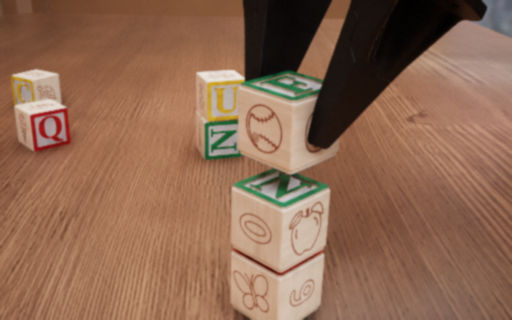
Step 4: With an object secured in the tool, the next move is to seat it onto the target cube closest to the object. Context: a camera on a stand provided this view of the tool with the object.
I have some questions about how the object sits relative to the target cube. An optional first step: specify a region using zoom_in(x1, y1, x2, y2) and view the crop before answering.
zoom_in(170, 20, 390, 240)
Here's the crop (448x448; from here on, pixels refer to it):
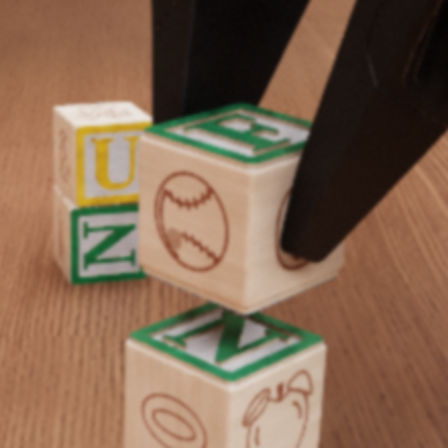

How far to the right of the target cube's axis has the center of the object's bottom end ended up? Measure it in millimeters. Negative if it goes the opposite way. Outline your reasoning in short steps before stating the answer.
Bottom at (240, 273), target cube at (226, 336)
Gap along the axis ≈ 12.7 mm
Pushed straight on, it lands at (237, 330)
Its miss has a component of 11.0 px to the right
Scale that way ≈ 4.91 px/mm
Offset = 11.0 / 4.91 = 2.2 mm
So: 2.2

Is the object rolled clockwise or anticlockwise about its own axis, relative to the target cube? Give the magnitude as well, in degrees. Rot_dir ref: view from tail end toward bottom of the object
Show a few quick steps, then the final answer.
Across its bottom, its midline runs from (188, 252) to (296, 295)
Matched to the target cube, that would run from (188, 253) to (296, 294)
So it's rolled about 1° clockwise
So: 1 degree clockwise

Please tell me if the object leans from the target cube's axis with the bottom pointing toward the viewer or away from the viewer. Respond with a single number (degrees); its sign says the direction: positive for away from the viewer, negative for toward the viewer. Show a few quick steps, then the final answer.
Bottom at (240, 273)
20 mm back along its center line: (244, 178)
If it were straight, that would be at (245, 177)
The difference has a component of 0.9 px toward the viewer
At about 1.51 px/mm, that's 0.9 / 1.51 = 0.6 mm
Its tail end leans asin(0.6 / 20) = 2° that way, so its bottom points away from the viewer
So: 2

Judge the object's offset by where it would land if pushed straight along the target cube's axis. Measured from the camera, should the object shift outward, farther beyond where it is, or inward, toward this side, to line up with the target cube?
Inward

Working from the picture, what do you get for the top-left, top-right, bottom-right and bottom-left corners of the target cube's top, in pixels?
(125, 334), (221, 297), (327, 338), (231, 381)

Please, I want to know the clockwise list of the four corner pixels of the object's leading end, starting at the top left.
(138, 271), (236, 235), (342, 274), (245, 317)

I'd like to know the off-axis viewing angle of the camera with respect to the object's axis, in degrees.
67

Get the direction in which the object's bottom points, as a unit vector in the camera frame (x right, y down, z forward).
[-0.02, 0.91, 0.40]
